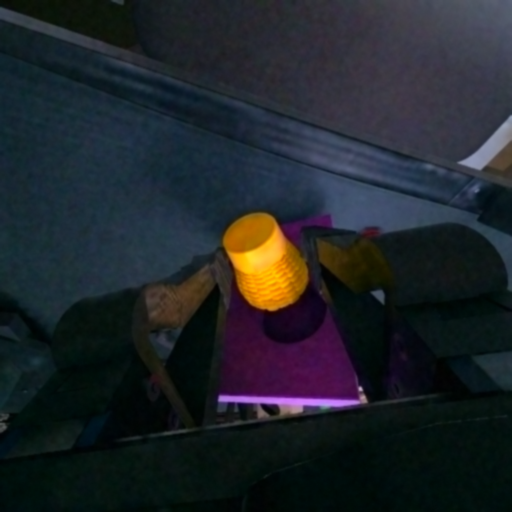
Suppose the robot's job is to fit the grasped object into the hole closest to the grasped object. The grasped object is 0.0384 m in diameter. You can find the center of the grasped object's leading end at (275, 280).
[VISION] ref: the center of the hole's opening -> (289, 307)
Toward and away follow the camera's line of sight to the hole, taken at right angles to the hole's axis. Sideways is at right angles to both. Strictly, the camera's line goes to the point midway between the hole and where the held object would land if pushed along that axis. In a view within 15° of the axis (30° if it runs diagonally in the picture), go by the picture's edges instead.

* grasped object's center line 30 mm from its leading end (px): (256, 245)
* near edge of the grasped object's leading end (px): (289, 306)
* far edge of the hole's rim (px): (275, 282)
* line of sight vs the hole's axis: 32°
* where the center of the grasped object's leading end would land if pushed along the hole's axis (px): (282, 293)
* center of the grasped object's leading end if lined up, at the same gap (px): (282, 294)
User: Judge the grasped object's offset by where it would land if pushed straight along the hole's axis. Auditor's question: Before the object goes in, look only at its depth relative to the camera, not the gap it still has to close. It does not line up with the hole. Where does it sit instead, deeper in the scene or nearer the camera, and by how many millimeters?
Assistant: Deeper in the scene, 11 mm
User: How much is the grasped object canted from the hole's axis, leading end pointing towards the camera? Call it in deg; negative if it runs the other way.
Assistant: 1
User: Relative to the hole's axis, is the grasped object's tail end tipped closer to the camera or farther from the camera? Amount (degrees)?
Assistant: farther, 1°
